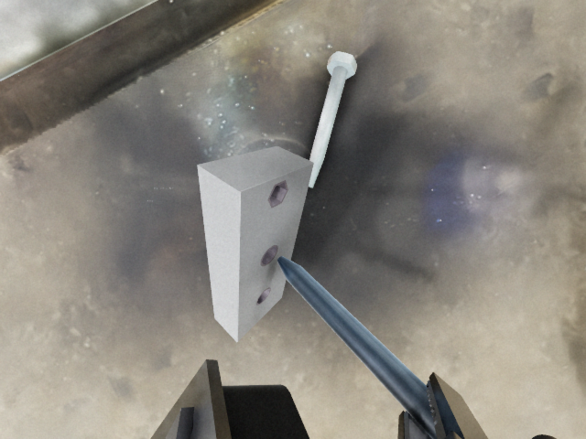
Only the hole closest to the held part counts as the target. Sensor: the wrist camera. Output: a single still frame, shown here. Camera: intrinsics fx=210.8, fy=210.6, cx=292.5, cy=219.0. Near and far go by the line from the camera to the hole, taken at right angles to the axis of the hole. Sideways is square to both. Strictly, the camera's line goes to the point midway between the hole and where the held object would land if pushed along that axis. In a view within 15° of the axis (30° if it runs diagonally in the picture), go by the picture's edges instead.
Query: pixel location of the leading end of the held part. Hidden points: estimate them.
(279, 258)
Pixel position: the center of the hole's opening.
(269, 255)
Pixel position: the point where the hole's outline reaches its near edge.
(265, 253)
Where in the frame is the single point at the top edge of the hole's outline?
(275, 247)
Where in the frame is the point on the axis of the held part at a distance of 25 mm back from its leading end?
(299, 278)
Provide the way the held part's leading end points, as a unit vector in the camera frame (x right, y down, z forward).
[-0.61, -0.46, 0.64]
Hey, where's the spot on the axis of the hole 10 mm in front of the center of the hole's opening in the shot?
(279, 262)
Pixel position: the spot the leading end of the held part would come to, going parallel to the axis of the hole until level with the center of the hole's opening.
(275, 255)
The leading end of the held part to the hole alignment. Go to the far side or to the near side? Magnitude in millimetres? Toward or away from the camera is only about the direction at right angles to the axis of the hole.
8.0 mm to the near side
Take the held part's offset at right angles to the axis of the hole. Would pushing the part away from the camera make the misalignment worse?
Yes
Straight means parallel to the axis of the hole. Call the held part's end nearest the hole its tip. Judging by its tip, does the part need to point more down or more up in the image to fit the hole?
down
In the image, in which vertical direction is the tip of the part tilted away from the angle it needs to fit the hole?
Up
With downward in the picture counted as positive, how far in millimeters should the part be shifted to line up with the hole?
+3.0 mm
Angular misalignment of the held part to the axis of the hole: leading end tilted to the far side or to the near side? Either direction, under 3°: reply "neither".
Far side
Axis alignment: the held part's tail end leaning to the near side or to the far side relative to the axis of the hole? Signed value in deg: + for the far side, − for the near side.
-15
